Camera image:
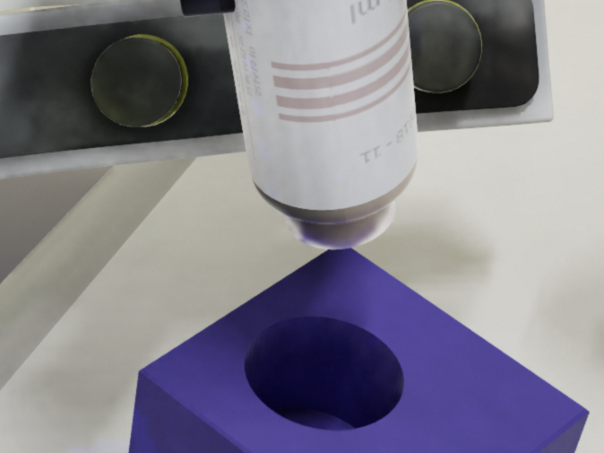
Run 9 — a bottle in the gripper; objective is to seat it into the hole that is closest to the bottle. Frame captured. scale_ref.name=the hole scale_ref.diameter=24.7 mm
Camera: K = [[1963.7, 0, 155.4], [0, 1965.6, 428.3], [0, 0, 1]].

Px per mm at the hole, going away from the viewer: 4.5
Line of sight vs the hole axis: 47 degrees
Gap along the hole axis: 28.3 mm
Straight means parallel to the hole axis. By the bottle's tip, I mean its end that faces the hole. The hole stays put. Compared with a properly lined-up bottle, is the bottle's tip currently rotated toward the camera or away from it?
The tip is rotated 4° away from the camera.
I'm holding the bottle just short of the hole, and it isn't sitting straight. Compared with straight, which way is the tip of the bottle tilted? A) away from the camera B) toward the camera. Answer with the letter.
A
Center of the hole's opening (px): (324, 371)
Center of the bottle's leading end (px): (340, 211)
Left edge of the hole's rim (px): (245, 355)
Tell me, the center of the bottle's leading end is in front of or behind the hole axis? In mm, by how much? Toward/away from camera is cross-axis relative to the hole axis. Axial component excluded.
3.6 mm behind
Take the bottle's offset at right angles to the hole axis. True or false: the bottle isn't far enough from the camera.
False
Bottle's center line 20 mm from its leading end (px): (326, 101)
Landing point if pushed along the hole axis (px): (310, 352)
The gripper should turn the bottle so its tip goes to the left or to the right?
So the tip goes to the left.
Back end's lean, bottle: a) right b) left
b
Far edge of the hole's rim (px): (335, 318)
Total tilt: 15 degrees
